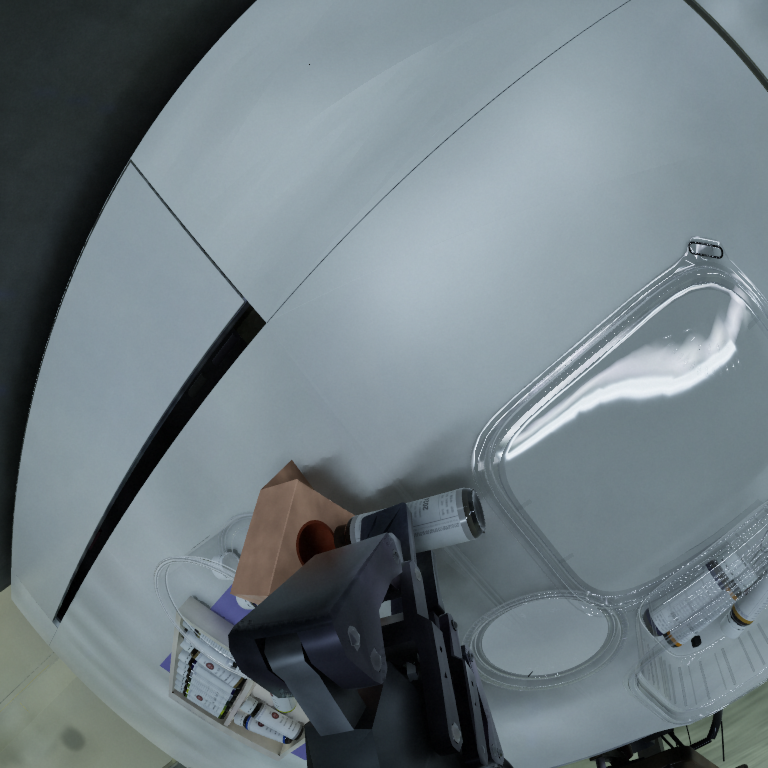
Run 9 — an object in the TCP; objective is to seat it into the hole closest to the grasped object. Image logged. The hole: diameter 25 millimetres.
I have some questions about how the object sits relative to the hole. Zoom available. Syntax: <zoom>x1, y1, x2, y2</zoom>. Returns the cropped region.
<zoom>260, 400, 540, 680</zoom>
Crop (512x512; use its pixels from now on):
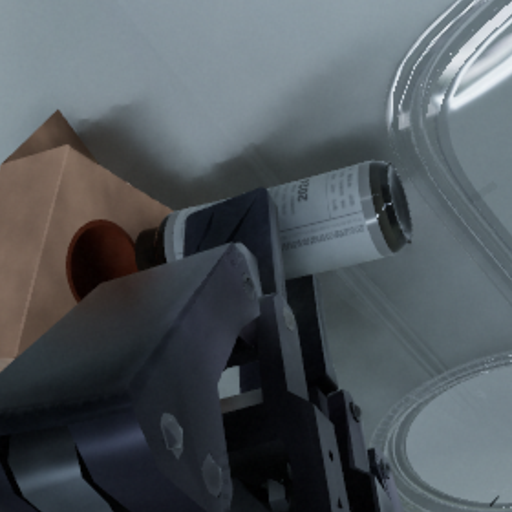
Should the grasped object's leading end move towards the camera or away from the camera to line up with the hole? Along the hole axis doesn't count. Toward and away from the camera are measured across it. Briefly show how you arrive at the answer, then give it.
Leading end at [153, 260], hole at [106, 270]
Gap along the axis ≈ 5.0 mm
Pushed straight in, it lands at [140, 262]
Its miss has a component of 34.7 px away from the camera
Scale that way ≈ 2.59 px/mm
Offset = 34.7 / 2.59 = 13.4 mm
=> Towards
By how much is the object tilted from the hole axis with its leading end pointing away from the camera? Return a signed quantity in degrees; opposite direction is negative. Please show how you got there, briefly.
If it were straight, the object would be seen about 47° from end-on
It's seen about 60° from end-on
Its tail end leans 60 - 47 = 13° away from the camera, so its leading end points towards the camera
=> -13
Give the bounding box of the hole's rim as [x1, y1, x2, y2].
[70, 225, 139, 316]
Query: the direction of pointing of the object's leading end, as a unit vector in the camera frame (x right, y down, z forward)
[-0.89, 0.34, 0.31]
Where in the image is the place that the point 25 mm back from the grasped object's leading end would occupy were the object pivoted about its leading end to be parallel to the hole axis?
[224, 249]
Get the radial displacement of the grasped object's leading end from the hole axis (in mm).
13.4
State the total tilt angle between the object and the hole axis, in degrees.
13
